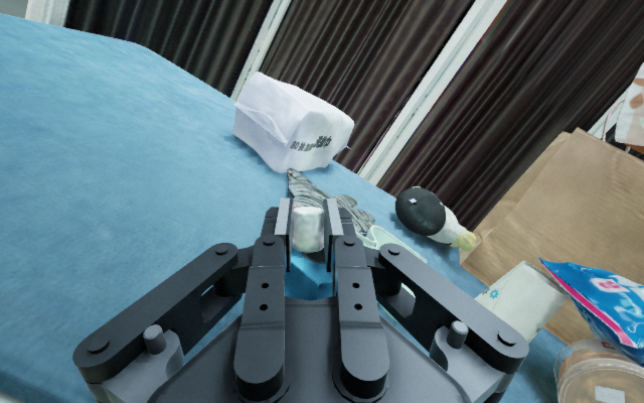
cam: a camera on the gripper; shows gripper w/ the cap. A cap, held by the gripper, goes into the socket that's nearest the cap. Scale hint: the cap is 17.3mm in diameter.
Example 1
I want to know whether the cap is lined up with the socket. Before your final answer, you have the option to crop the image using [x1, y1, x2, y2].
[280, 190, 390, 300]
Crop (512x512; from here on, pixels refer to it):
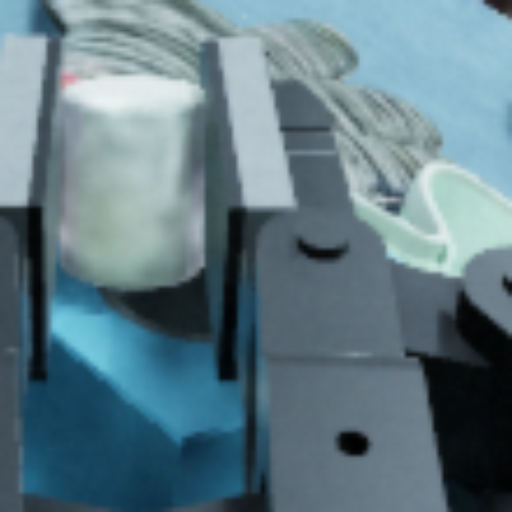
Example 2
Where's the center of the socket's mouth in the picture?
(188, 297)
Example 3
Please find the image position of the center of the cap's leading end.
(131, 266)
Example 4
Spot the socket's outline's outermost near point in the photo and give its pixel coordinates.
(183, 331)
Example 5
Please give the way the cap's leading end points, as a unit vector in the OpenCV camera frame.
[-0.03, 0.98, 0.18]
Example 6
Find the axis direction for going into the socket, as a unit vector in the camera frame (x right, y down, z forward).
[-0.18, 0.95, 0.27]
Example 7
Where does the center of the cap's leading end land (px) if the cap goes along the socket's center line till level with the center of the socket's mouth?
(127, 287)
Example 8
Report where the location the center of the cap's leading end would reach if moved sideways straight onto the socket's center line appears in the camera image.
(192, 275)
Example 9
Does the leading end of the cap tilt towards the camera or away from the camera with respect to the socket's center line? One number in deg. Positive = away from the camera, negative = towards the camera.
-5.2
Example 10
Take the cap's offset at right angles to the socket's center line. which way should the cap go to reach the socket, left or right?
right
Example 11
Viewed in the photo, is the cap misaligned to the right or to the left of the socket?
Left
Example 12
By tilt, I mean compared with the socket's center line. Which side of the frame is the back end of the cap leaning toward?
Left
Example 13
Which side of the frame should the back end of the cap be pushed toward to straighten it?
Right
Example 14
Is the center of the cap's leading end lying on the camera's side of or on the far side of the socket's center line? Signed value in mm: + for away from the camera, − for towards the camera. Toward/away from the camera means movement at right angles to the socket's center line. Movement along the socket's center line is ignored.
-0.7
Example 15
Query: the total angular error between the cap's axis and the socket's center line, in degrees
10.3
